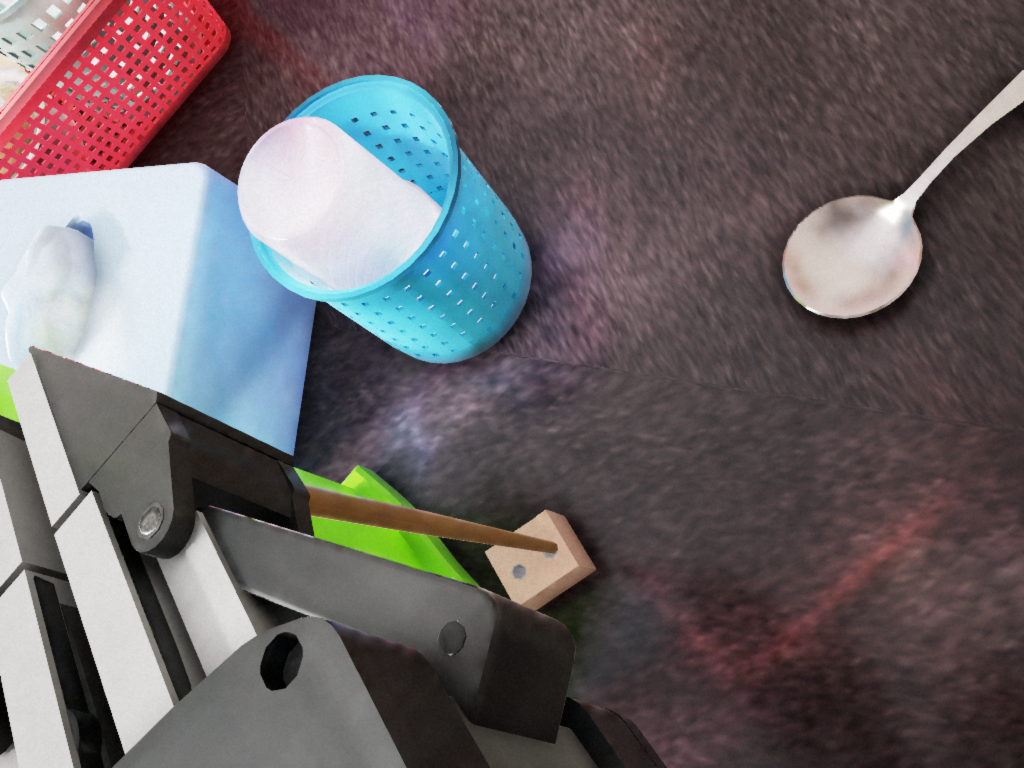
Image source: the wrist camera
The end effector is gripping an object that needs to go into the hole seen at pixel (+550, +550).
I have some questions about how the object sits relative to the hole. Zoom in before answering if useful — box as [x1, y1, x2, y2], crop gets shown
[500, 500, 600, 600]
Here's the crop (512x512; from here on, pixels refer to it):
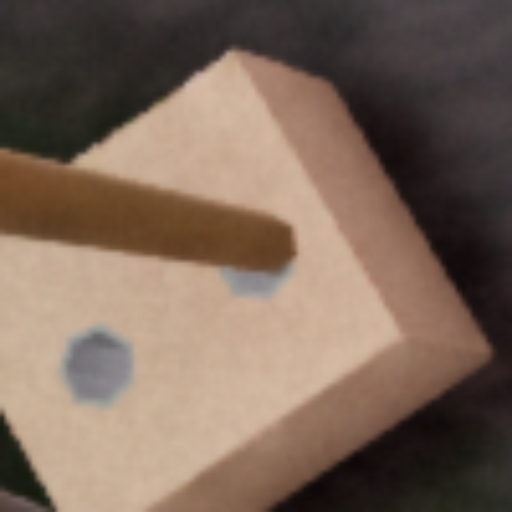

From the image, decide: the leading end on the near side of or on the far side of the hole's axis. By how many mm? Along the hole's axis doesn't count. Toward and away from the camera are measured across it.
8 mm to the near side

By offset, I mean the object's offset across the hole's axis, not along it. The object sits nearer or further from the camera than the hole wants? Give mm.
Nearer, 8 mm.

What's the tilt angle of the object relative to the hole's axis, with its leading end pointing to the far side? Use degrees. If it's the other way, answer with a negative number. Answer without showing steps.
-0.2

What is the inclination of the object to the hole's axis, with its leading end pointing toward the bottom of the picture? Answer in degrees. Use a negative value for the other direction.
-1.1
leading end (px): [269, 245]
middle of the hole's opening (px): [256, 258]
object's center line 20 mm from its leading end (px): [173, 226]
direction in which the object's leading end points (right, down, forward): [0.37, 0.22, 0.90]
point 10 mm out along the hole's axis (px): [212, 247]
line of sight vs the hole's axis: 19.7°
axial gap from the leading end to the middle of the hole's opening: 21 mm
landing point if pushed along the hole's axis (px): [358, 267]
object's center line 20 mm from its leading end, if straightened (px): [175, 221]
